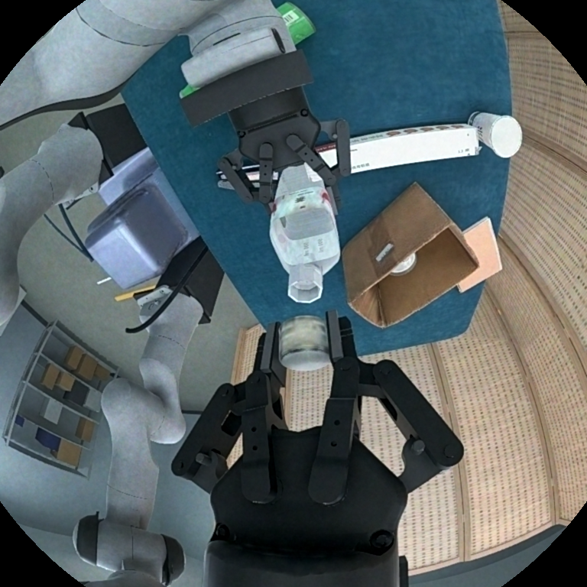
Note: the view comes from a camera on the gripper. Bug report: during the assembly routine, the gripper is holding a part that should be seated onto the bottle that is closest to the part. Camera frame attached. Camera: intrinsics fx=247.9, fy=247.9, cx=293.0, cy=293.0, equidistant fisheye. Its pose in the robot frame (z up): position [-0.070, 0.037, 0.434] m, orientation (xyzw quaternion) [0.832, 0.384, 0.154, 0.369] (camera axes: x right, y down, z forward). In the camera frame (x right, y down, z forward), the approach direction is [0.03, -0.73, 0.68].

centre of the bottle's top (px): [304, 291]
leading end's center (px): [304, 330]
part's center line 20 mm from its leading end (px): [306, 359]
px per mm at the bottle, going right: 1.3
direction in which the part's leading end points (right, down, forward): [-0.02, -0.76, 0.65]
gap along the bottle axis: 39 mm
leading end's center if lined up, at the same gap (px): [305, 335]
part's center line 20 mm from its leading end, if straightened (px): [304, 358]
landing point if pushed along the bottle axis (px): [304, 285]

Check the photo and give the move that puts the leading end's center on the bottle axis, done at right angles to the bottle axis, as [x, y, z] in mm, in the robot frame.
[5.0, -3.7, 0.0]

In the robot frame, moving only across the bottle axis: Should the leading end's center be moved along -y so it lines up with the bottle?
yes

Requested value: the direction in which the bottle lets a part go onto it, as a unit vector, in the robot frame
[0.00, 0.00, -1.00]

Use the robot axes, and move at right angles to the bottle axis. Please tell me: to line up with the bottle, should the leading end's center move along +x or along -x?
+x

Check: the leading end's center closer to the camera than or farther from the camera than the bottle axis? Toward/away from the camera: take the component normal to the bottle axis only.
closer

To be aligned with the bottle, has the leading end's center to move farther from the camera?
yes
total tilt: 3.3°
